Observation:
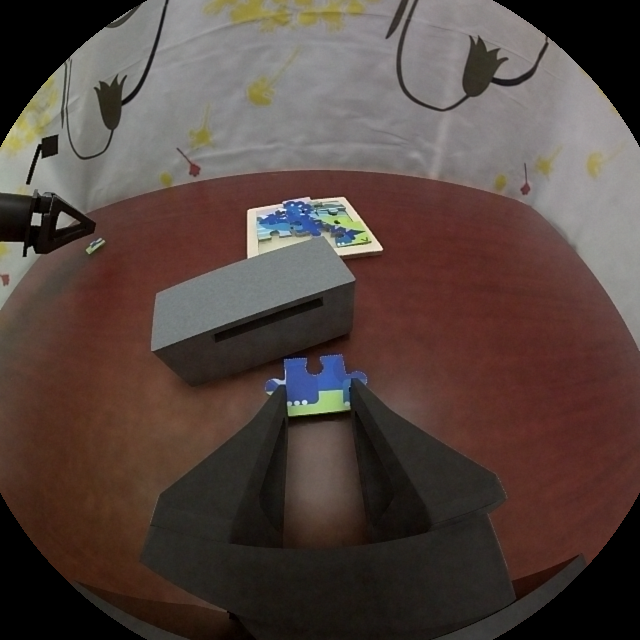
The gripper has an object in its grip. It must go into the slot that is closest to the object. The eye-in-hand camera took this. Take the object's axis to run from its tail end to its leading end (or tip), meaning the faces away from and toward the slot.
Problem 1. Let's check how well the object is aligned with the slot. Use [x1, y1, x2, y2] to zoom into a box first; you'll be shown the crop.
[170, 220, 420, 470]
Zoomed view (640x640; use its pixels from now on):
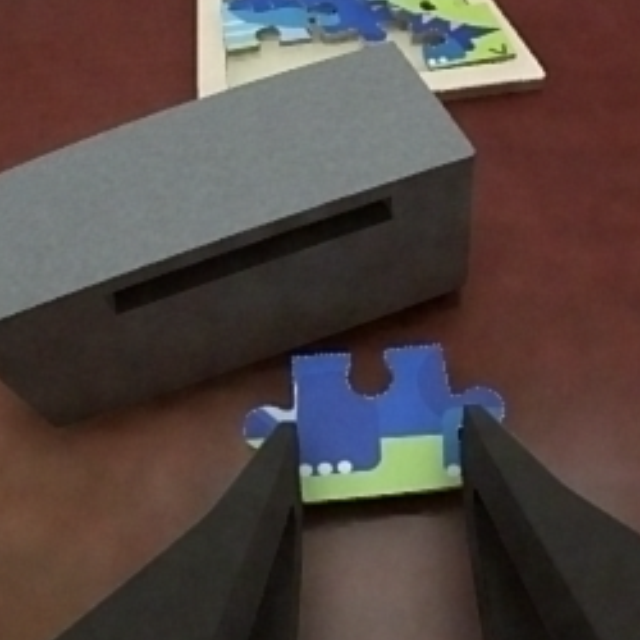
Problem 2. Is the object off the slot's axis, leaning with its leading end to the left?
no
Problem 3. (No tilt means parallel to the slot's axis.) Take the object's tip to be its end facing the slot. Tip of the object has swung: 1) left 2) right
2
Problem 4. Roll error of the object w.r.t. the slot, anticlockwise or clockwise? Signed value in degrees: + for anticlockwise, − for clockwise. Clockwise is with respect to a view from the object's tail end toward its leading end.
-6
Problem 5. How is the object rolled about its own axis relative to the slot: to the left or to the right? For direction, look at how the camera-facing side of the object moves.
right
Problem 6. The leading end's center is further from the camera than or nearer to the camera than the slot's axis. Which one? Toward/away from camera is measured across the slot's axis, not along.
further
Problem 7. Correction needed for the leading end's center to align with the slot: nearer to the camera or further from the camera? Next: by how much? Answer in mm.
27 mm nearer
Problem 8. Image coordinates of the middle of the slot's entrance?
x=249, y=256
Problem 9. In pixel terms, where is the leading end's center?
x=366, y=354
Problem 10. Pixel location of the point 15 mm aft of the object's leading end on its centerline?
x=375, y=423
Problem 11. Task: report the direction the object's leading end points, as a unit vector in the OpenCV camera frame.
[-0.13, -0.79, 0.60]
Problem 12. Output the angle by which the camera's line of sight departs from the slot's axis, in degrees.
50
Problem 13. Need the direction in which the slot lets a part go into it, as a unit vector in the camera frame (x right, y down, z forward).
[-0.36, -0.73, 0.58]
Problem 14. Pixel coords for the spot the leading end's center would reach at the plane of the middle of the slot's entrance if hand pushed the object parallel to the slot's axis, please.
x=347, y=309
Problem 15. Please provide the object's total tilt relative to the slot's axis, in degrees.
14
